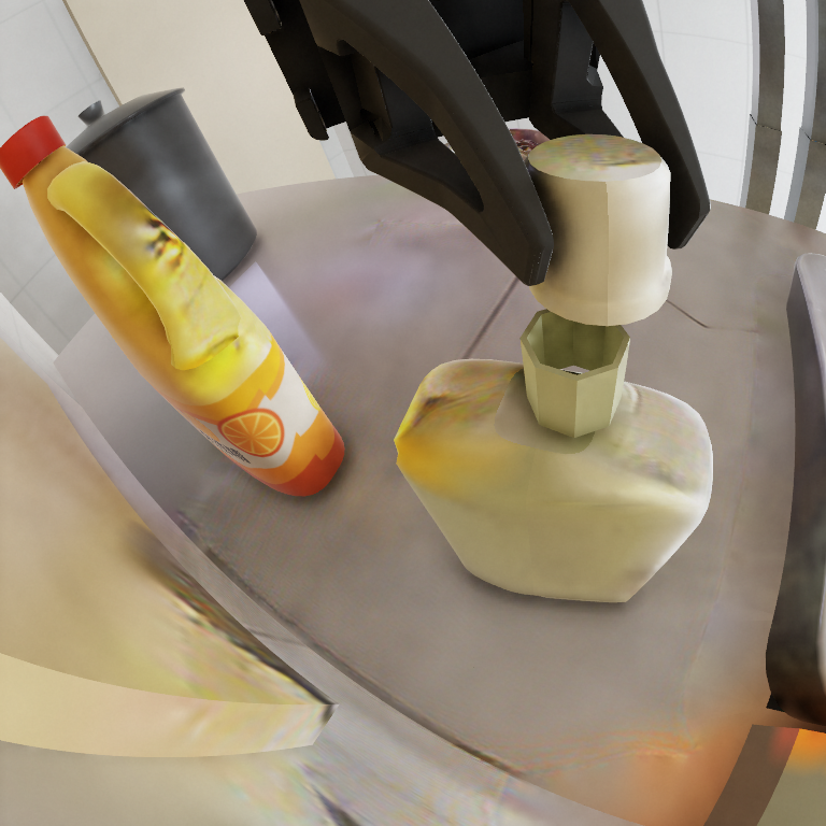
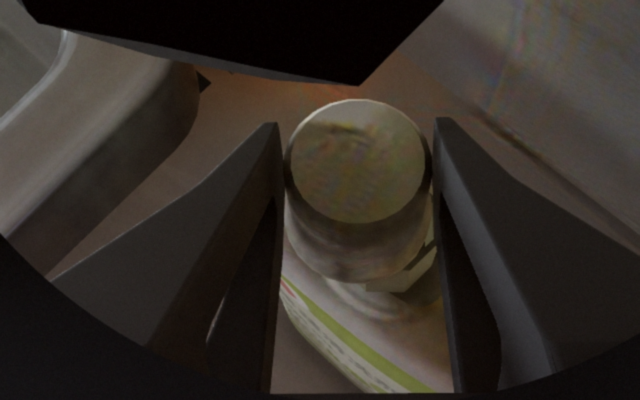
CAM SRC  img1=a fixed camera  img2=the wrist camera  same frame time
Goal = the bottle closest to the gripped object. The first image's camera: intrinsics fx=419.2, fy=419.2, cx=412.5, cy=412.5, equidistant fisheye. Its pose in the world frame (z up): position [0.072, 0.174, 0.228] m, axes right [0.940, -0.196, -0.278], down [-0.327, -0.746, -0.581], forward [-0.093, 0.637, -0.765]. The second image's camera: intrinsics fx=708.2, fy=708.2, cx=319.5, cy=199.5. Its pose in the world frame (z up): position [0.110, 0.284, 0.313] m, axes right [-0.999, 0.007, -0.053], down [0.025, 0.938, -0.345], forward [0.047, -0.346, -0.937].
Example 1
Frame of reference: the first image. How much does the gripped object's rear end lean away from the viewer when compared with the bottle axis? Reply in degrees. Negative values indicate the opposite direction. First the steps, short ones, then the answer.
If it were straight, the gripped object would be seen about 54° from end-on
It's seen about 53° from end-on
Its rear end leans 54 - 53 = 1° toward the viewer, so its leading end points away from the viewer
Final answer: -1
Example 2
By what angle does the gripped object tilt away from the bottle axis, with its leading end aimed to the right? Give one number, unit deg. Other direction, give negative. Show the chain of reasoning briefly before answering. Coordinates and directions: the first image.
Leading end at x=598, y=275
20 mm back along its center line: x=596, y=187
If it were straight, that would be at x=597, y=186
The difference has a component of 0.4 px to the left
At about 5.55 px/mm, that's 0.4 / 5.55 = 0.1 mm
Its rear end leans asin(0.1 / 20) = 0° that way
Final answer: 0
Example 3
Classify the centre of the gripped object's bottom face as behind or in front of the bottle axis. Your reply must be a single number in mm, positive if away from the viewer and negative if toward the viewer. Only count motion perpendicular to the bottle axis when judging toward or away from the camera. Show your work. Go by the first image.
The first image: leading end at x=598, y=275, bottle at x=575, y=337
The second image: leading end at x=356, y=212, bottle at x=388, y=220
Let g be the gap along the axis, d the offset away from the first image's camera, and s the offset to the right in the first image
s ≈ 4.9 mm
In the first image it looks 12.8 mm out along the axis: 0.71 g + 0.7 d - 0.03 s = 12.8
In the second image it looks 0.7 mm out along the axis: 0.32 g - 0.89 d + 0.33 s = 0.7
Solving: g = 12.7 mm, d = 5.6 mm
Final answer: 5.6
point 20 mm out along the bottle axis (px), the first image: x=573, y=260
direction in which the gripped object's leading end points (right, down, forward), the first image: [0.29, 0.57, 0.77]
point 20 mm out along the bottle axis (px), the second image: x=392, y=187
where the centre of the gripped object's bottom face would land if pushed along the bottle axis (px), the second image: x=356, y=231
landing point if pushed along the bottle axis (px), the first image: x=597, y=321
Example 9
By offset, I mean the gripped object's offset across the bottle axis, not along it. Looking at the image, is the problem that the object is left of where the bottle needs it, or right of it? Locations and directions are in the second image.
It's left of it.
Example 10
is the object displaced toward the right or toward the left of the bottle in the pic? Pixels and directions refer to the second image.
toward the left
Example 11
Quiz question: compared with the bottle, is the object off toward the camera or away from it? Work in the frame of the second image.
Toward it
